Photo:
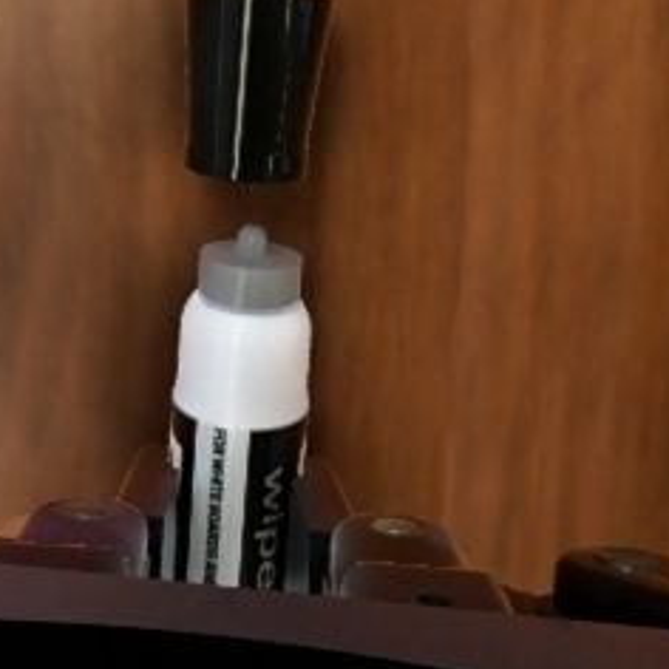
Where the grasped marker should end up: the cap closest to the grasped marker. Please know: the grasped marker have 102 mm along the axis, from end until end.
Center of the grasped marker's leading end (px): (253, 225)
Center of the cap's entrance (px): (244, 170)
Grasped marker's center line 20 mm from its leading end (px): (242, 376)
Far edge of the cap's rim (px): (245, 159)
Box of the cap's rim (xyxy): [188, 158, 298, 183]
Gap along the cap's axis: 6.9 mm
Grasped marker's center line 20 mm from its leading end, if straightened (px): (240, 376)
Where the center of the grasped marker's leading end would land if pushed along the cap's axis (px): (258, 172)

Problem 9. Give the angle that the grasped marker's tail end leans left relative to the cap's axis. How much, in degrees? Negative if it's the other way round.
-1

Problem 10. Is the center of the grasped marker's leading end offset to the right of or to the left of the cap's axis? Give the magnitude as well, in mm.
1.8 mm right

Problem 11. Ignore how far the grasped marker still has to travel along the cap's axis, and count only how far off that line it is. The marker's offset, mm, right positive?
1.8 mm

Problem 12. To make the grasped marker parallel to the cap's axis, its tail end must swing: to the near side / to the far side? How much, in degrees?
0°
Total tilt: 1°
